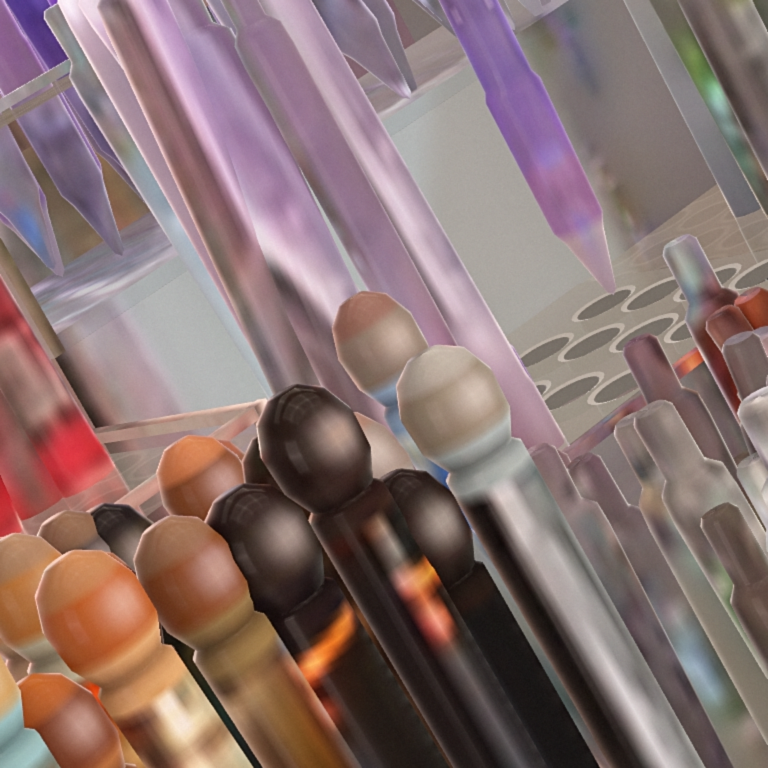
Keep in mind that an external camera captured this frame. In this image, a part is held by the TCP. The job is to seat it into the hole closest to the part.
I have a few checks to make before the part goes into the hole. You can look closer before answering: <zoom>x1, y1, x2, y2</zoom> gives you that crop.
<zoom>480, 130, 710, 360</zoom>
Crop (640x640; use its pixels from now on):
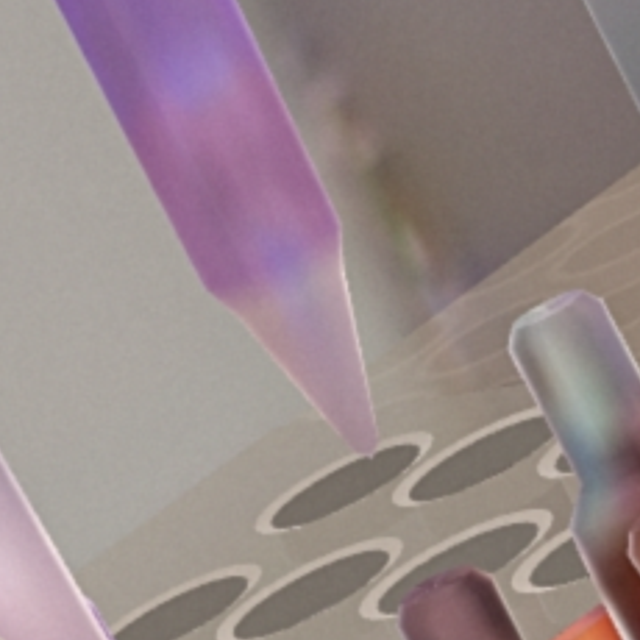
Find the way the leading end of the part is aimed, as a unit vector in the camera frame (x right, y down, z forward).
[0.45, 0.86, 0.23]
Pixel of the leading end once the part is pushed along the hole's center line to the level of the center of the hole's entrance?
[376, 467]
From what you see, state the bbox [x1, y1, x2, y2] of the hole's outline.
[268, 439, 418, 524]
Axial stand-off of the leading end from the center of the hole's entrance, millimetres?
0.7 mm
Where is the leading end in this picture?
[372, 458]
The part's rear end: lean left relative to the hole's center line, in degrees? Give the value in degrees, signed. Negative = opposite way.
-1
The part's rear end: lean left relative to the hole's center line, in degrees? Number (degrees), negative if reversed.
-1
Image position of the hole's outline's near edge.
[352, 499]
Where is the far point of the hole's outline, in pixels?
[335, 465]
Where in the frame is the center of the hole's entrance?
[343, 482]
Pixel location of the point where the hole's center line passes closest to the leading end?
[338, 473]
